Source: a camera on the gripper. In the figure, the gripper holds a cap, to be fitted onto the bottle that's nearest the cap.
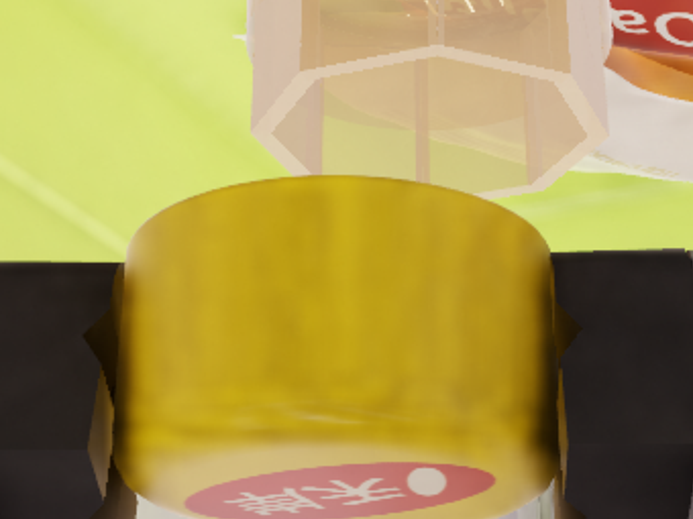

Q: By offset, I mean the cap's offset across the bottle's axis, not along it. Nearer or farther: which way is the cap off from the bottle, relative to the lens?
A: Farther

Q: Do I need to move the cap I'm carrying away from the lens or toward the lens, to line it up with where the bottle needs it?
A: I need to move it toward the lens.

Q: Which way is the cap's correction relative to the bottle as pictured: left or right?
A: Right

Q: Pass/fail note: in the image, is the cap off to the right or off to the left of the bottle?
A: Off to the left

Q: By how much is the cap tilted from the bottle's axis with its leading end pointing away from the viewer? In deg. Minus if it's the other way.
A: -1

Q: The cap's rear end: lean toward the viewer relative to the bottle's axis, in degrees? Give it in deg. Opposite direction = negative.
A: -1

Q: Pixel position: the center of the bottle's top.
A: (431, 135)

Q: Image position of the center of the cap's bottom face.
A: (338, 260)

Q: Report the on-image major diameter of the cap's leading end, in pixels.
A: 424 px

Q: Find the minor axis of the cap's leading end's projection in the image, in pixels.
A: 160 px

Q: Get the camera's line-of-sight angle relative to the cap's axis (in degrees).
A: 68 degrees

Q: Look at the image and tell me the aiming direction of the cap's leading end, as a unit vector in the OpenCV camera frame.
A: [0.01, -0.86, 0.50]

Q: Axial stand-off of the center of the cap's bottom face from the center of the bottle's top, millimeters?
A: 7 mm

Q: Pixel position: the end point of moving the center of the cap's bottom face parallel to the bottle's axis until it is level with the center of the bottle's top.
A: (339, 176)

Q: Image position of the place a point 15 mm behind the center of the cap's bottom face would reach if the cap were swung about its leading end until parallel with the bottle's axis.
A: (336, 463)
